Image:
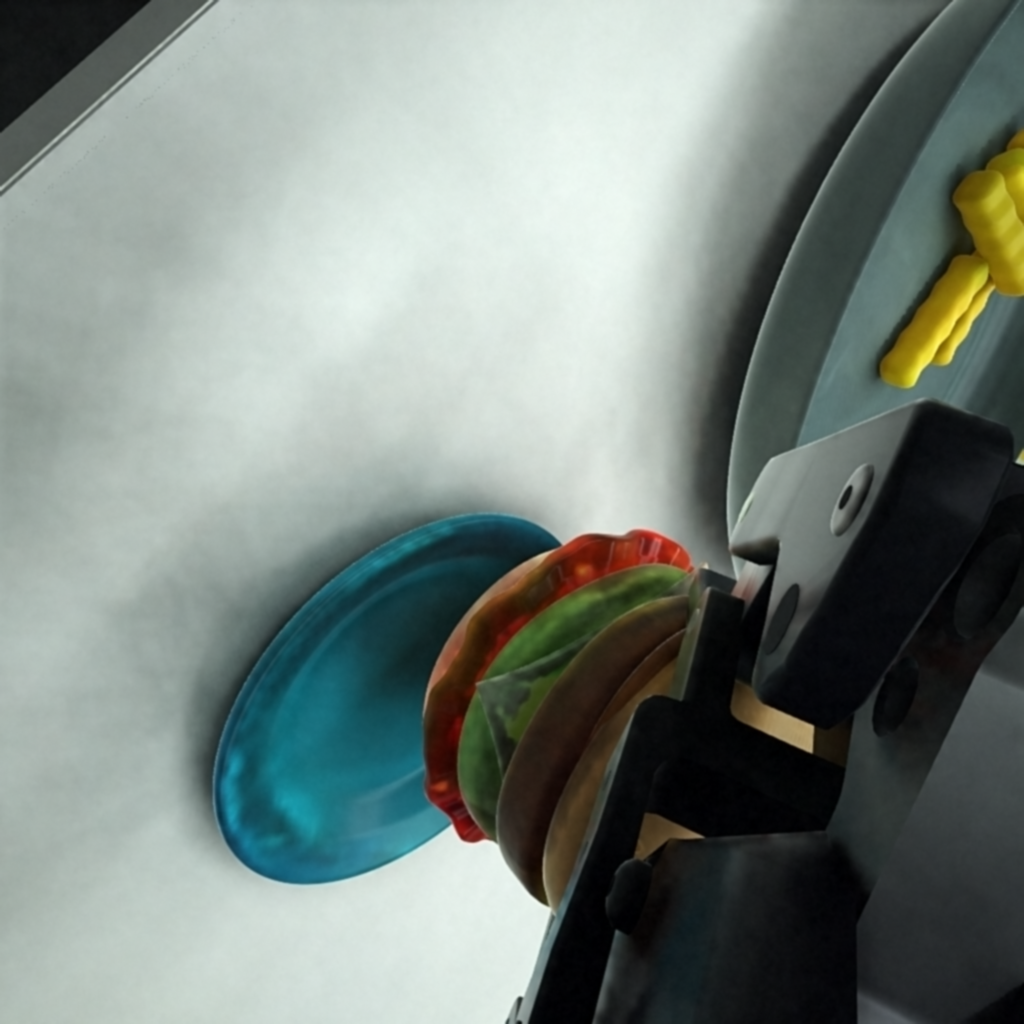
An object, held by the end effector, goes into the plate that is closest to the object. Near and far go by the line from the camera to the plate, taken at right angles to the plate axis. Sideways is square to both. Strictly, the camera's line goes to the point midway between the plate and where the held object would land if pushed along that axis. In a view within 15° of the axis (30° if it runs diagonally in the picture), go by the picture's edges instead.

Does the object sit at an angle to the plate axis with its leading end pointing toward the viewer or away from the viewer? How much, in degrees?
Away, 7 degrees
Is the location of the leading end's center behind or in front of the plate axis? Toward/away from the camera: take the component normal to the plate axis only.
Behind
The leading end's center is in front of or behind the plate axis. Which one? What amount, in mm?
Behind, 5.6 mm
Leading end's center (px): [537, 664]
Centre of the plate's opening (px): [431, 708]
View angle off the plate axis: 55 degrees
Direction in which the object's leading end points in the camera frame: [-0.58, -0.38, 0.72]
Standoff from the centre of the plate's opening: 10.1 mm
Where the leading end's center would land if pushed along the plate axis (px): [509, 641]
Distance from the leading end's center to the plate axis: 24.9 mm
